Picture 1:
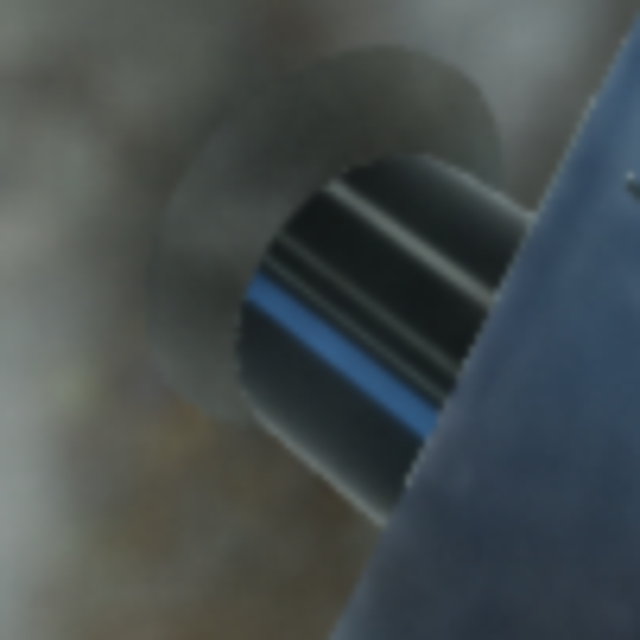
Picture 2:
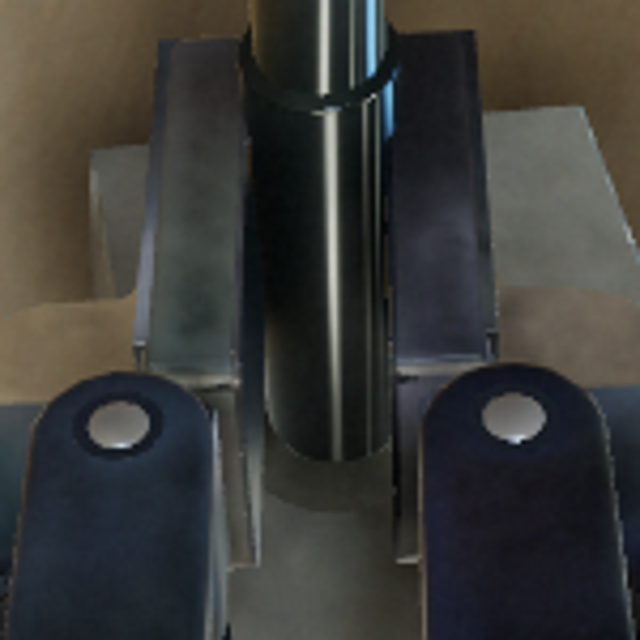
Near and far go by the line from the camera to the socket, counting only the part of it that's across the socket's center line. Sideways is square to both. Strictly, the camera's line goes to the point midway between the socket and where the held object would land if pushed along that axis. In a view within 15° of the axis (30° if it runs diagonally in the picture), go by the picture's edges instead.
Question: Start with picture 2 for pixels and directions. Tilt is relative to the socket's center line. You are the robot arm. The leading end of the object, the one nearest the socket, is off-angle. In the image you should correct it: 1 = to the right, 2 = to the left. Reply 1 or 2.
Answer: 2
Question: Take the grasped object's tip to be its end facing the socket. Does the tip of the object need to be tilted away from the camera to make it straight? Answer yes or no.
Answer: no
